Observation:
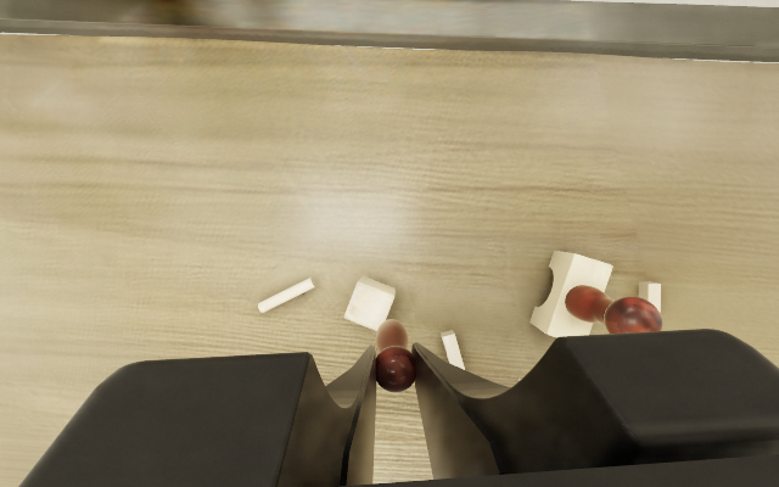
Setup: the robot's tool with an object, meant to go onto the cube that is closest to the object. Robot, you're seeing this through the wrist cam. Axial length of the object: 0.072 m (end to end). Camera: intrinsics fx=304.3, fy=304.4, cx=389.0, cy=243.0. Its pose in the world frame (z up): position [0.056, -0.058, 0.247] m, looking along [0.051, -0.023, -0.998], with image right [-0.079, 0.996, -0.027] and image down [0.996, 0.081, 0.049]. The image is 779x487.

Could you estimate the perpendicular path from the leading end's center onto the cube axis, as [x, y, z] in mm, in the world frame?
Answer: [-7.4, -17.4, 0.0]
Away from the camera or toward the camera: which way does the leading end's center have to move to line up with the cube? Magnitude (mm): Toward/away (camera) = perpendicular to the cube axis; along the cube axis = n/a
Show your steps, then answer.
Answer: Leading end at [391, 333], cube at [369, 307]
Gap along the axis ≈ 28.4 mm
Pushed straight on, it lands at [392, 319]
Its miss has a component of 7.2 px away from the camera
Scale that way ≈ 1.36 px/mm
Offset = 7.2 / 1.36 = 5.3 mm
Answer: toward, 5.3 mm
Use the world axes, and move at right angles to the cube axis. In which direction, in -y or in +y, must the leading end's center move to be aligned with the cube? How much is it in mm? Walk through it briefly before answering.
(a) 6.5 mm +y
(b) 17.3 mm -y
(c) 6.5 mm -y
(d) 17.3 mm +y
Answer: Move right ≈ -18.1 mm, along [0.12, 0.99, 0.00]
Move away from the camera ≈ -5.3 mm, along [0.99, -0.12, 0.00]
y: -18.1 × 0.99 + -5.3 × -0.12 = -17.3 mm
Answer: b
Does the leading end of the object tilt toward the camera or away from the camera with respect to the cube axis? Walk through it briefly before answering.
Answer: If it were straight, the object would be seen about 19° from end-on
It's seen about 14° from end-on
Its rear end leans 19 - 14 = 5° toward the camera, so its leading end points away from the camera
Answer: away
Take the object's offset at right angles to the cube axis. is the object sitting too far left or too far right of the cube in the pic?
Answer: too far right
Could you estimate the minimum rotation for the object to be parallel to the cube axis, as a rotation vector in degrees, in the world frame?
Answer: [3, 6, 0]
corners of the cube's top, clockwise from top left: [357, 281], [395, 296], [380, 333], [343, 318]
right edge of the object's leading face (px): [405, 335]
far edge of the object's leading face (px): [388, 347]
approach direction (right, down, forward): [0.03, -0.05, 1.00]
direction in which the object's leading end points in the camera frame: [-0.03, 0.05, 1.00]
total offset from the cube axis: 18.9 mm
